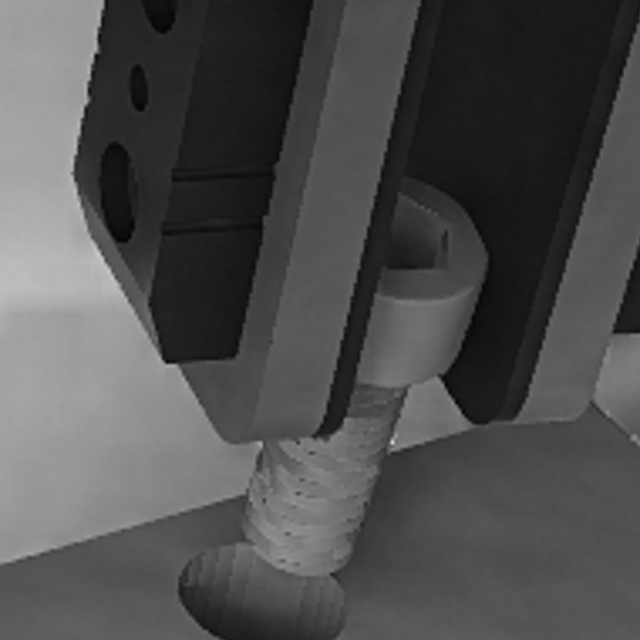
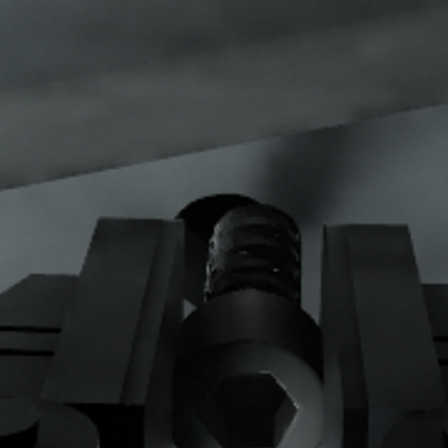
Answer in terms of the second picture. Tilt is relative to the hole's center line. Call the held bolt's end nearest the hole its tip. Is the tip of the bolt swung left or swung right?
It's swung left.
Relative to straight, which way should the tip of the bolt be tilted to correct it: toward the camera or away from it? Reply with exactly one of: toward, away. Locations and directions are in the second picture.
away
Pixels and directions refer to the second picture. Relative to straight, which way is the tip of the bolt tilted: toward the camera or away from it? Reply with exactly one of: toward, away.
toward
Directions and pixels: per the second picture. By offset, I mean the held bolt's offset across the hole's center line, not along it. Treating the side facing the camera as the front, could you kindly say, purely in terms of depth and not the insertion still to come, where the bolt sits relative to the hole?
In front of it
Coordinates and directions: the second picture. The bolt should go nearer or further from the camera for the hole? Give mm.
Further, 2.8 mm.
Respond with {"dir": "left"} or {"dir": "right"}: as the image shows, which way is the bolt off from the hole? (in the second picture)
{"dir": "right"}
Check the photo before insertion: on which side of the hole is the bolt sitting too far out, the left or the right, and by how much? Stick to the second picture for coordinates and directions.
The right, 2.5 mm
